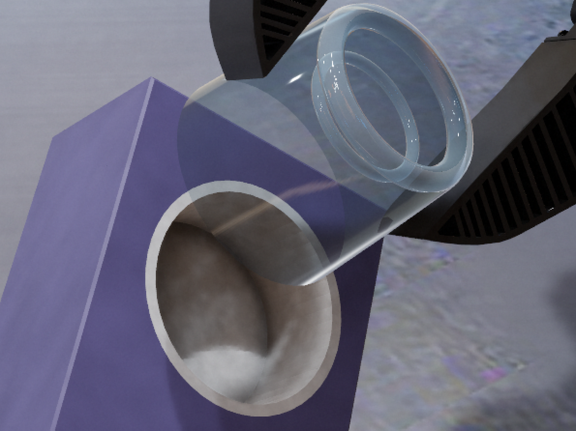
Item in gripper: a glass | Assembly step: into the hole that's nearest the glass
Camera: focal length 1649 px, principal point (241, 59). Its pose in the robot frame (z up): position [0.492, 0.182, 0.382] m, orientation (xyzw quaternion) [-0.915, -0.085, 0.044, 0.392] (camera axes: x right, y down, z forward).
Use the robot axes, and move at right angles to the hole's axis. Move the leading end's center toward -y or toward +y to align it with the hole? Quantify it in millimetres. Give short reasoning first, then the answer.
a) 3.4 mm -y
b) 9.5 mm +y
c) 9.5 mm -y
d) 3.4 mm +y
Move toward the bottom of the picture ≈ 22.3 mm, along [0.52, -0.61, -0.59]
Move further from the camera ≈ 5.3 mm, along [0.57, 0.77, -0.30]
y: 22.3 × -0.61 + 5.3 × 0.77 = -9.5 mm
=> c
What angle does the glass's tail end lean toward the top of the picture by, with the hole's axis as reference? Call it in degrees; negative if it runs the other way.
6
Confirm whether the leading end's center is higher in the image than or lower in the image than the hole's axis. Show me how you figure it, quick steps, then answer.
Leading end at (263, 180), hole at (247, 295)
Gap along the axis ≈ 28.3 mm
Pushed straight in, it lands at (192, 215)
Its miss has a component of 95.7 px toward the top of the picture
Scale that way ≈ 4.29 px/mm
Offset = 95.7 / 4.29 = 22.3 mm
=> Higher
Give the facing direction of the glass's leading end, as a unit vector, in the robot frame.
[-0.68, -0.03, -0.74]
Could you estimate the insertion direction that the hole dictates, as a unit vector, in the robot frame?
[-0.64, 0.18, -0.75]
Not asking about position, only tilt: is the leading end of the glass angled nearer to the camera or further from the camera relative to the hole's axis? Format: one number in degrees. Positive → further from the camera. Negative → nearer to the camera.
-11
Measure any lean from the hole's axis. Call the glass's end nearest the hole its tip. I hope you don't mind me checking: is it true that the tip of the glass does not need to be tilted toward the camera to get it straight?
Yes
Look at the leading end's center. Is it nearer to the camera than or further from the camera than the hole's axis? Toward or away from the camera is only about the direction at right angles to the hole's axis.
Nearer
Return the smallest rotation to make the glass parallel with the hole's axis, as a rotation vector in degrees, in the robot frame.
[9, -2, -8]
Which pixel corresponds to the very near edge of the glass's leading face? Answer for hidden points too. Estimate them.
(194, 205)
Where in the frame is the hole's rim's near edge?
(166, 333)
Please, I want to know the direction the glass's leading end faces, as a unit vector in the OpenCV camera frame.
[-0.66, 0.47, 0.59]
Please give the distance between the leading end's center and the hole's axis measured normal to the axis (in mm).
22.9 mm
